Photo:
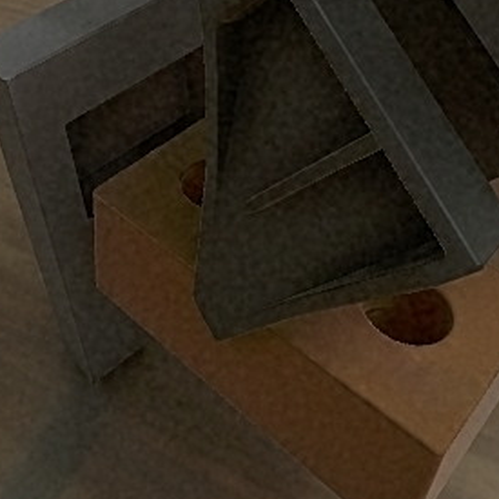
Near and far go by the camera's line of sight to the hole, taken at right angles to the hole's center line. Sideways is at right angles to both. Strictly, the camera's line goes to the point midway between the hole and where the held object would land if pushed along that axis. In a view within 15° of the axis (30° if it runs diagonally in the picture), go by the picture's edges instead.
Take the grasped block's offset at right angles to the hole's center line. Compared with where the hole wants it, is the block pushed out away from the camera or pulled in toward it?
Pushed out

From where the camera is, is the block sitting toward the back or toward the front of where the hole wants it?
back

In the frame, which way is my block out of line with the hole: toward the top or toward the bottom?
bottom

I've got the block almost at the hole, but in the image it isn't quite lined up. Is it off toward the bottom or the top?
bottom

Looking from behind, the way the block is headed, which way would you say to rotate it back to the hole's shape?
Counterclockwise.

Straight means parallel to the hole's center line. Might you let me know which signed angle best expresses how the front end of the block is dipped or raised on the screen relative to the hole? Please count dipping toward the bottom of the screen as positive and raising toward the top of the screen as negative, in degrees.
+5.2°

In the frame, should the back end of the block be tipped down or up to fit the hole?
down

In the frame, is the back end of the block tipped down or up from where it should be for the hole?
up

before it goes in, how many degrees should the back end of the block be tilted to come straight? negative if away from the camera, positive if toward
+6.2°
